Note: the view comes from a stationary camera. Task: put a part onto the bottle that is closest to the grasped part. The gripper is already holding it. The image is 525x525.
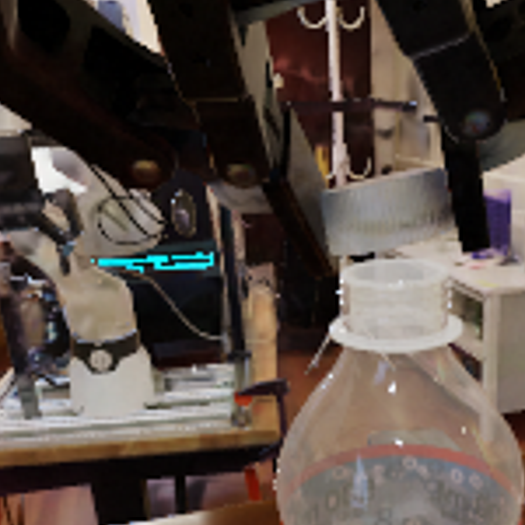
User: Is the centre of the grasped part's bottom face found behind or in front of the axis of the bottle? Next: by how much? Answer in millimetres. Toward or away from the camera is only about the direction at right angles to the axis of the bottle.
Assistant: Unclear from this view: somewhere between 3.0 mm behind and 18.0 mm behind. A closer look or another angle would help.
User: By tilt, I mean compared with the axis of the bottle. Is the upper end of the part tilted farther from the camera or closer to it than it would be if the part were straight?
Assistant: farther
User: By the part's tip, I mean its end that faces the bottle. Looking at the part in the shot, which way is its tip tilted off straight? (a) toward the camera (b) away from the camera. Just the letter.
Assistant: a
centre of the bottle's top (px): x=394, y=269
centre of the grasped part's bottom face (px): x=392, y=240
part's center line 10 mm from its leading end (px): x=383, y=198
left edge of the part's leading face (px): x=330, y=253
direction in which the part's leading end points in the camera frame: [0.22, 0.94, 0.28]
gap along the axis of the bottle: 6.0 mm
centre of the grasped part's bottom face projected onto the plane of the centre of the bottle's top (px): x=392, y=264
